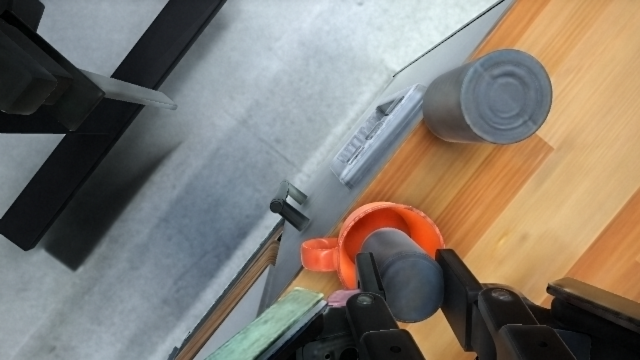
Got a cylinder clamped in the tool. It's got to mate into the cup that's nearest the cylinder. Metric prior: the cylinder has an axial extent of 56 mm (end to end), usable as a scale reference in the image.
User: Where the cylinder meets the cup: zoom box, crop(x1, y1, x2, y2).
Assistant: crop(260, 150, 470, 360)
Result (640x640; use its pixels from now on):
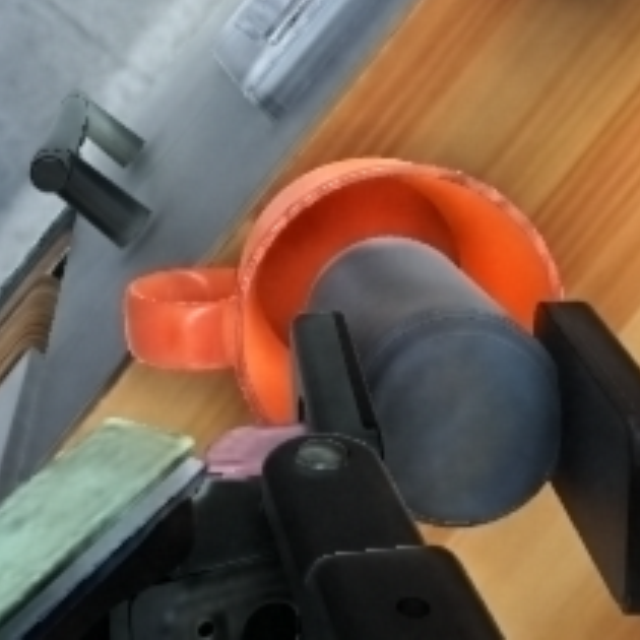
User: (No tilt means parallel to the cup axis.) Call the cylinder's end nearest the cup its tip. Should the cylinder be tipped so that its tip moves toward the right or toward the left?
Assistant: Its tip should move toward the left.
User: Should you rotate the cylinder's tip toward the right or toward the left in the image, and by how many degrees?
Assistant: Toward the left, 3°
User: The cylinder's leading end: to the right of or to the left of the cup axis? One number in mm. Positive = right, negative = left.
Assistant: -4.0
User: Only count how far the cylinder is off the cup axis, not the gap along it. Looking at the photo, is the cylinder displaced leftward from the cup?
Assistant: Yes
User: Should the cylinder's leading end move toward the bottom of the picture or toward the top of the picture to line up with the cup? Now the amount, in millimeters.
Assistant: 4.6 mm down
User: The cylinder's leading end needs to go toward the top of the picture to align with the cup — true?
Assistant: no
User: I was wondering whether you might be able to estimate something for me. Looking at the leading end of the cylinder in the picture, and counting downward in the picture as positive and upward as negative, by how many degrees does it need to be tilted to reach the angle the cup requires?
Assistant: -3°
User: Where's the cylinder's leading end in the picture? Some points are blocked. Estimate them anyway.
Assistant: (388,320)
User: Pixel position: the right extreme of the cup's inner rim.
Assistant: (556,328)
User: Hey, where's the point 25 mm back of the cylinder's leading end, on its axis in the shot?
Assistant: (416,361)
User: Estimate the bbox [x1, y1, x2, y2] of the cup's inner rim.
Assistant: [243, 176, 555, 482]
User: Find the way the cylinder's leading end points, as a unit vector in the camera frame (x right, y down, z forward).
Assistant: [0.00, -0.05, 1.00]
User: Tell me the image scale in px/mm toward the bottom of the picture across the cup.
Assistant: 5.7
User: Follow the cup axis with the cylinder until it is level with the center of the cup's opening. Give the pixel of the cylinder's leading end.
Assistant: (377,305)
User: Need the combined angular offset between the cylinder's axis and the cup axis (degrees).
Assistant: 4
